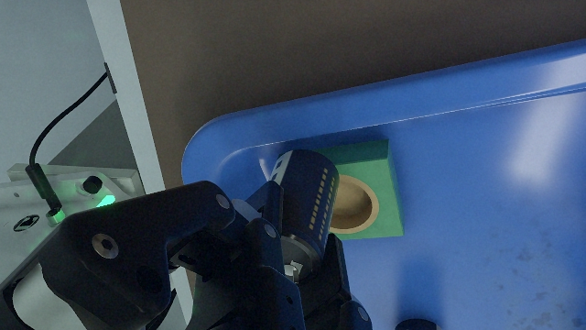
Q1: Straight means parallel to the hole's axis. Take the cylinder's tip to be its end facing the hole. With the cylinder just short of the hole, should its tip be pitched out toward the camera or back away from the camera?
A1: Back away from the camera
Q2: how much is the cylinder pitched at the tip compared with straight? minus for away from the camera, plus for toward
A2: +2°
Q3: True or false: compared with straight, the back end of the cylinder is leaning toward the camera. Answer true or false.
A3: false
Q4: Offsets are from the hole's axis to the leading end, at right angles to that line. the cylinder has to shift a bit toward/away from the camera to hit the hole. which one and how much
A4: away, 19 mm
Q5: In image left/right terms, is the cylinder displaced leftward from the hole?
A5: Yes
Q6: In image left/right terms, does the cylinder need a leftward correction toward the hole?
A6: No
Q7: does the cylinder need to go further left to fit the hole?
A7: no
